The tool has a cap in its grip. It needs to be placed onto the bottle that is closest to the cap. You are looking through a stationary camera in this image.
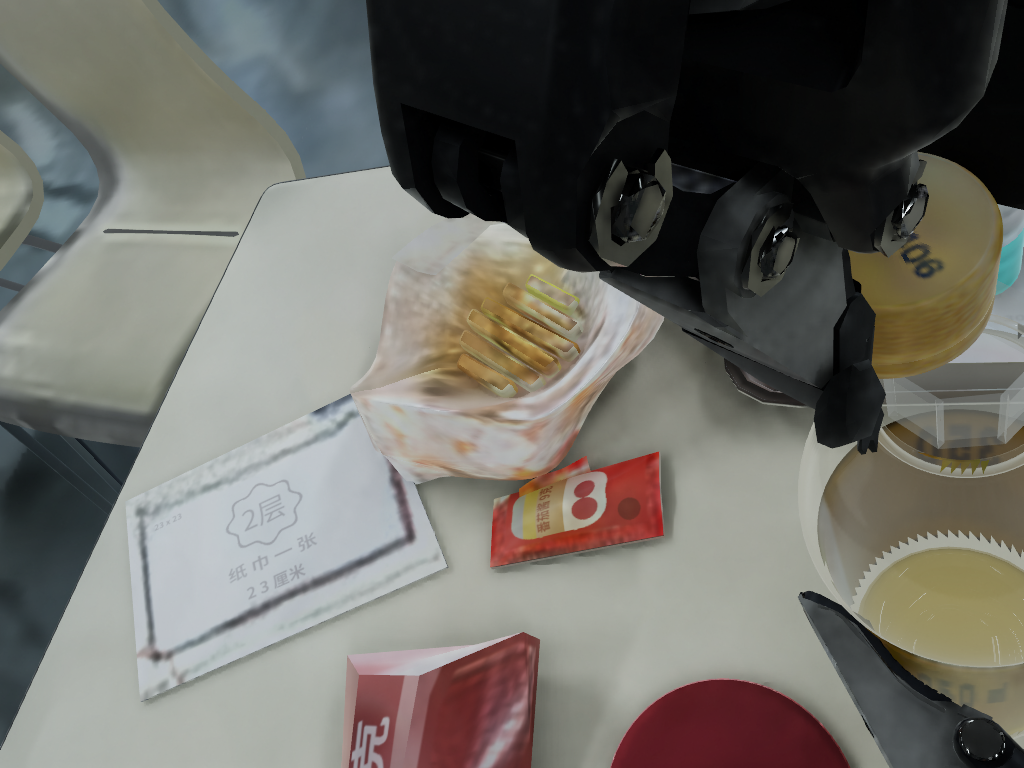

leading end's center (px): [884, 296]
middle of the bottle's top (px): [961, 338]
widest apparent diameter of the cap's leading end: 209 px
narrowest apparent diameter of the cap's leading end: 160 px
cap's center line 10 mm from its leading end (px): [885, 257]
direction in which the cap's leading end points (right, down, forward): [0.34, 0.48, 0.81]
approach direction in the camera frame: [0.38, 0.50, 0.78]
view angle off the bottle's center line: 33°
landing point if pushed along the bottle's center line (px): [886, 311]
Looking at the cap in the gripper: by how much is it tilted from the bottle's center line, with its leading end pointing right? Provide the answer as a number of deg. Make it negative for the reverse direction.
-3
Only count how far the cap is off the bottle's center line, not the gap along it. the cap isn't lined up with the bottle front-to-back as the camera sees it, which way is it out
back, away from the camera
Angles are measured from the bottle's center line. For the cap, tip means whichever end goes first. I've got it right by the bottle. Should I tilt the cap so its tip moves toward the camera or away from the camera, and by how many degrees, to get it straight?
Tip toward the camera, 2°
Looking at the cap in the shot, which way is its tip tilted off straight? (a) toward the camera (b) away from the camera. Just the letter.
b
